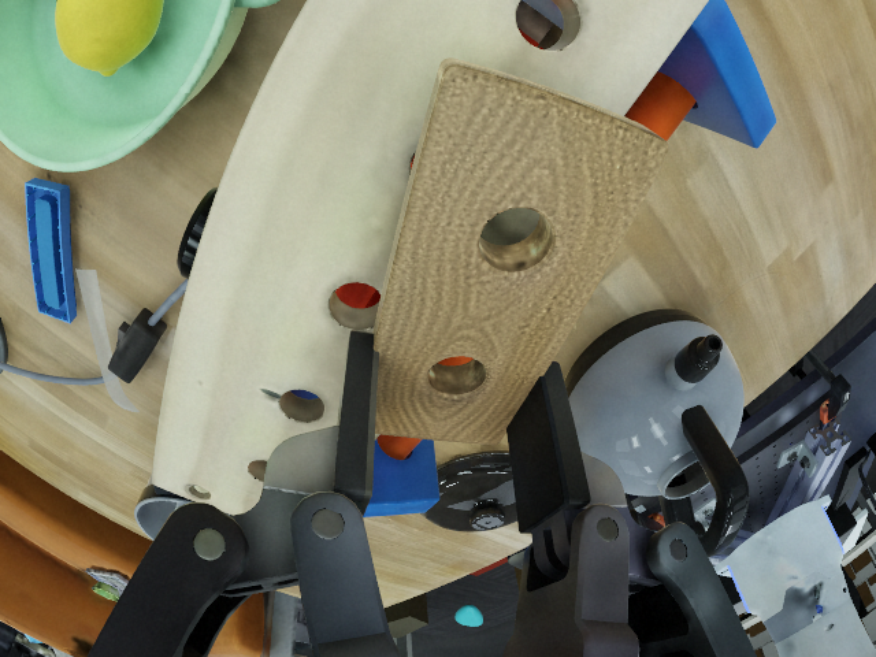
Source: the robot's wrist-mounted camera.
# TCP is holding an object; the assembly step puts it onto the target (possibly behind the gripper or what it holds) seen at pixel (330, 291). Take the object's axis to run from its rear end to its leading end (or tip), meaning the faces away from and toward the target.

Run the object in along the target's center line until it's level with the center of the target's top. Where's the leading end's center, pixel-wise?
(470, 264)
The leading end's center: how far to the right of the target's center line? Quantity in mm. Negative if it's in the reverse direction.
+34.0
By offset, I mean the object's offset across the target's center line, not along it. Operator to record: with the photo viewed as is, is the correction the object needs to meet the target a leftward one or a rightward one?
Leftward
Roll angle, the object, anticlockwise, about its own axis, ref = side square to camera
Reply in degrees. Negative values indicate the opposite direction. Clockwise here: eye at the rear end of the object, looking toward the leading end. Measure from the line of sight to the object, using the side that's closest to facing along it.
-28
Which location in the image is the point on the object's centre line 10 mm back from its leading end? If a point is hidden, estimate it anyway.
(484, 317)
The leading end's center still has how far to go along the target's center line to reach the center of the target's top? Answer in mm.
11.0 mm
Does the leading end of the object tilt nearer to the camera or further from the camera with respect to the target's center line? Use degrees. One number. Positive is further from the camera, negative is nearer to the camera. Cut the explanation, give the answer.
-7
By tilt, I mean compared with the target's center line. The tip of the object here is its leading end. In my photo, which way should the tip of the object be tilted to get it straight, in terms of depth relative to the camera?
Away from the camera
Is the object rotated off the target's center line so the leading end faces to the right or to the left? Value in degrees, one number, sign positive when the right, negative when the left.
+1
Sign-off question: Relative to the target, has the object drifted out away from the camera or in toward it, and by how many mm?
In toward the camera, 7.0 mm
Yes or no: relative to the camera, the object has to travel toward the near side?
No
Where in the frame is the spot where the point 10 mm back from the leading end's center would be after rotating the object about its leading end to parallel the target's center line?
(485, 312)
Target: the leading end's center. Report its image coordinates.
(477, 287)
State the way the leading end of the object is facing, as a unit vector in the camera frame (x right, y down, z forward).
[-0.06, -0.67, 0.74]
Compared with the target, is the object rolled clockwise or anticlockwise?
Anticlockwise
